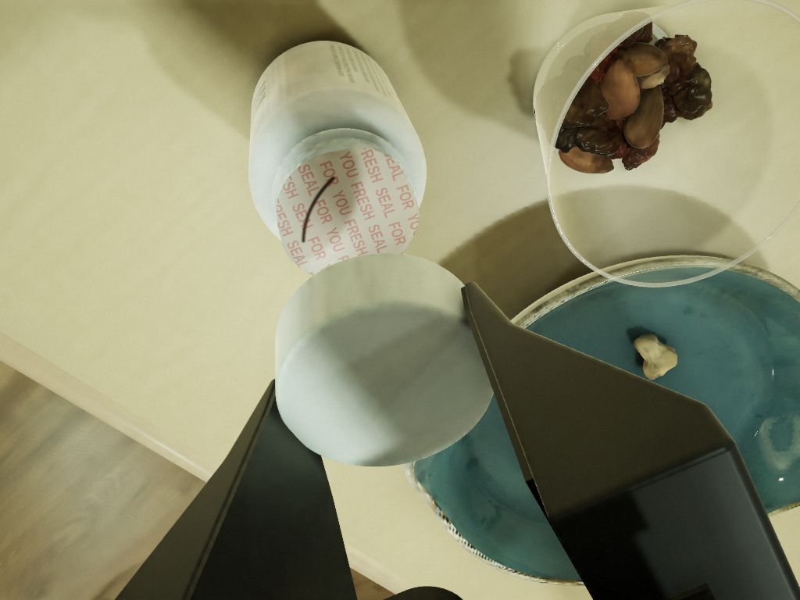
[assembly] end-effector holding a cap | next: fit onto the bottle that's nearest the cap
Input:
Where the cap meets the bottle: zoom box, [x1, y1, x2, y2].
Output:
[110, 80, 580, 550]
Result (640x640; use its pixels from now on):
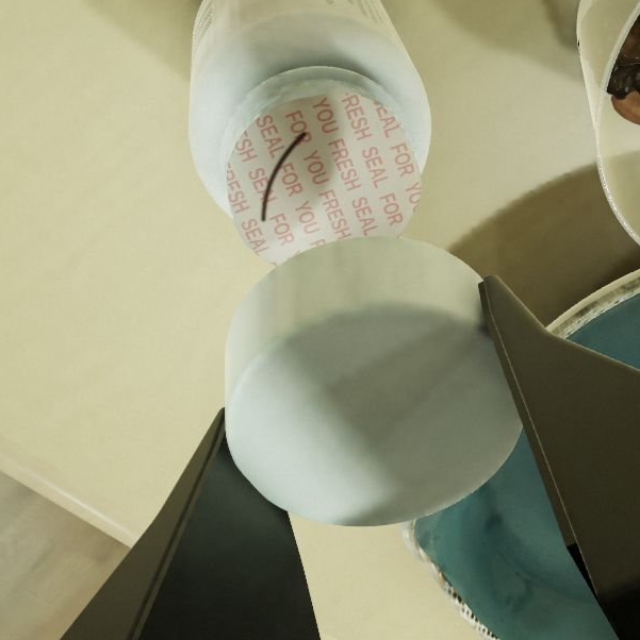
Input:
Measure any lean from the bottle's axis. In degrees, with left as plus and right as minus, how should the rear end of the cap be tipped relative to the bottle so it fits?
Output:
-2°
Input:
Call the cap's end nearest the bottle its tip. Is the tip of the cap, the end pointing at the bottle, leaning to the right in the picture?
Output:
Yes
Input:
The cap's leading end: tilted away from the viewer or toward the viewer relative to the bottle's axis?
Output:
Toward
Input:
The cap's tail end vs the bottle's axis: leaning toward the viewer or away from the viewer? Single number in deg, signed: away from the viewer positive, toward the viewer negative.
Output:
4
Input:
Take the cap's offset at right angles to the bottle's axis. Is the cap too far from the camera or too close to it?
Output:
Too far from the camera, by 10 mm.
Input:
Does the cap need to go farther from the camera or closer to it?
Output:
Closer to the camera, by 10 mm.
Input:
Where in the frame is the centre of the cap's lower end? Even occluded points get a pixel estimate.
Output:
(366, 353)
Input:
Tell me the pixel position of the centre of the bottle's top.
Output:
(326, 189)
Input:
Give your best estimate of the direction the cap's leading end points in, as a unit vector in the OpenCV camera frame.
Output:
[-0.12, -0.58, 0.80]
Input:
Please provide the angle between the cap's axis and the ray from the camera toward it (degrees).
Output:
39°
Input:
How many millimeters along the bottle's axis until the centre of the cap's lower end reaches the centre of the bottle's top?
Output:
40 mm
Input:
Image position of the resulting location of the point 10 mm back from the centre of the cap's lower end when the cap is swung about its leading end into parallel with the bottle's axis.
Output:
(375, 390)
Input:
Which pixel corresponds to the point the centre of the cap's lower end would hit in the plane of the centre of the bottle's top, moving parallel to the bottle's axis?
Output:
(339, 234)
